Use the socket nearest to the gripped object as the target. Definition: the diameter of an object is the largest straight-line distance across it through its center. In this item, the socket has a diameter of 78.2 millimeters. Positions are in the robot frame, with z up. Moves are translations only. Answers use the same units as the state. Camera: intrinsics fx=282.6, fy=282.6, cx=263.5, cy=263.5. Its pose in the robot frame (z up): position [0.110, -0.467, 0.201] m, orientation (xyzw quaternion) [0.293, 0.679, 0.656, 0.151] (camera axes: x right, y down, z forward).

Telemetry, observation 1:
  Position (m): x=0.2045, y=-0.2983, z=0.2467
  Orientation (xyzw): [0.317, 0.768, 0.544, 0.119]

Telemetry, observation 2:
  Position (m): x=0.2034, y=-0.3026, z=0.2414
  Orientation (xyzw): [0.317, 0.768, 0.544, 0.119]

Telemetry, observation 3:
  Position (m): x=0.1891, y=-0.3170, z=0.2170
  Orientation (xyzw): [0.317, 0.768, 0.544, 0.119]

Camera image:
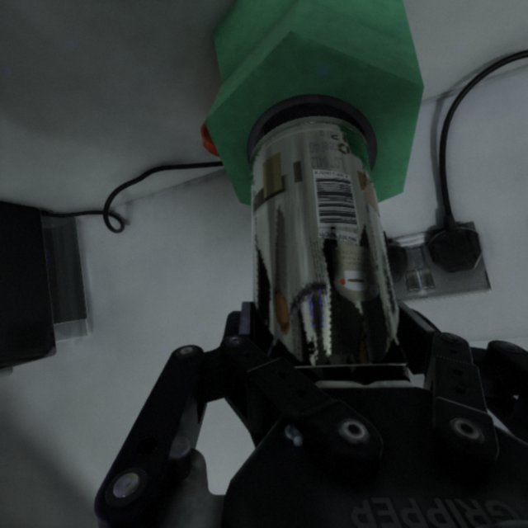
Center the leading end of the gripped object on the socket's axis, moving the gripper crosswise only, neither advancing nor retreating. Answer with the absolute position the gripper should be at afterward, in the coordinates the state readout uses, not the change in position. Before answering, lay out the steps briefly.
Now at x=0.1891, y=-0.3170, z=0.2170
Move by x=0.0039, y=0.0057, z=0.0036
x: 0.1891 + 0.0039 = 0.1930
y: -0.3170 + 0.0057 = -0.3113
z: 0.2170 + 0.0036 = 0.2206
So: x=0.1930, y=-0.3113, z=0.2206
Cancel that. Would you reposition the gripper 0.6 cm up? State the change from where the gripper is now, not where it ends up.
x=0.0000, y=0.0000, z=0.0060
